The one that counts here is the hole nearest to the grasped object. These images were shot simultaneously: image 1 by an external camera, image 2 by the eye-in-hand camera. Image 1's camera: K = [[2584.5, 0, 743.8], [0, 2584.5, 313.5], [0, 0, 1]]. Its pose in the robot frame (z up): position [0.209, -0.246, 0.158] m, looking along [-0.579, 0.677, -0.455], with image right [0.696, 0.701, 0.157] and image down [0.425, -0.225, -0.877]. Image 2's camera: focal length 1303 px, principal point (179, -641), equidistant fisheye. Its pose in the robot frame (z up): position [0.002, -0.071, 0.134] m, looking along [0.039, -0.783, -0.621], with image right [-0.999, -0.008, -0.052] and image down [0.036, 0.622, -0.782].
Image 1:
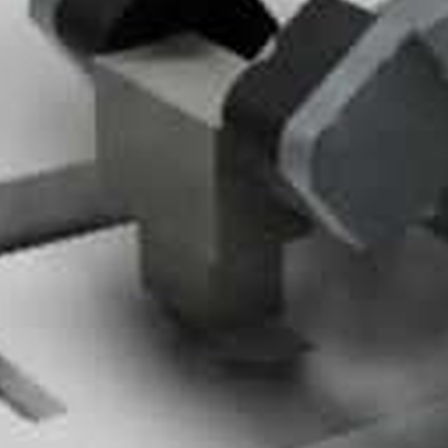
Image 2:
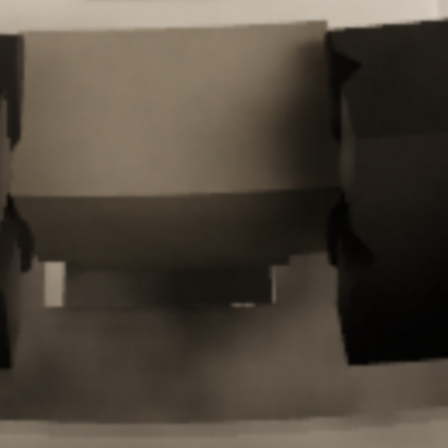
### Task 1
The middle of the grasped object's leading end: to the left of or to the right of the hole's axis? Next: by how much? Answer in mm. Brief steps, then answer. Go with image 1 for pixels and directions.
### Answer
Leading end at (206, 296), hole at (229, 321)
Gap along the axis ≈ 2.5 mm
Pushed straight in, it lands at (204, 317)
Its miss has a component of 25.2 px left
Scale that way ≈ 9.45 px/mm
Offset = 25.2 / 9.45 = 2.7 mm
Answer: left, 2.7 mm
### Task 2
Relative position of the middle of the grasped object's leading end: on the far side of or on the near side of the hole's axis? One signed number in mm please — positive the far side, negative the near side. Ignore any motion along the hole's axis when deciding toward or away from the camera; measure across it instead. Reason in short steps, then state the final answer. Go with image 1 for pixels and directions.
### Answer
Image 1: leading end at (206, 296), hole at (229, 321)
Image 2: leading end at (183, 224), hole at (158, 251)
Let g be the gap along the axis, d the offset away from image 1's camera, and s the offset to the right in image 1
s ≈ -2.7 mm
In image 1 it looks 2.5 mm out along the axis: 0.88 g + 0.48 d = 2.5
In image 2 it looks 1.6 mm out along the axis: 0.22 g - 0.79 d - 0.57 s = 1.6
Solving: g = 2.5 mm, d = 0.6 mm
Answer: 0.6
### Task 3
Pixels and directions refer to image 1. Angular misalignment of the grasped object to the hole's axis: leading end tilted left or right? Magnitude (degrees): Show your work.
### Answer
Leading end at (206, 296)
20 mm back along its center line: (203, 128)
If it were straight, that would be at (218, 127)
The difference has a component of 15.0 px left
At about 9.84 px/mm, that's 15.0 / 9.84 = 1.5 mm
Its upper end leans asin(1.5 / 20) = 4° that way, so its leading end points right
Answer: right, 4 deg
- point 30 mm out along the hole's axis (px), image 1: (249, 66)
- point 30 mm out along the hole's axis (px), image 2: (127, 153)
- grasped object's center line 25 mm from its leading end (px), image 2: (174, 113)
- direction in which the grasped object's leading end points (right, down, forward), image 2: [0.02, 0.83, 0.56]
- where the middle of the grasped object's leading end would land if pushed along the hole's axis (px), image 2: (184, 231)
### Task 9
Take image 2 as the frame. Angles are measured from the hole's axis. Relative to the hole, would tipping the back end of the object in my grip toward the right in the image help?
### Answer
No
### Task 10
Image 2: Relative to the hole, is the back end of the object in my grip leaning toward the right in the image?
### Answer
Yes
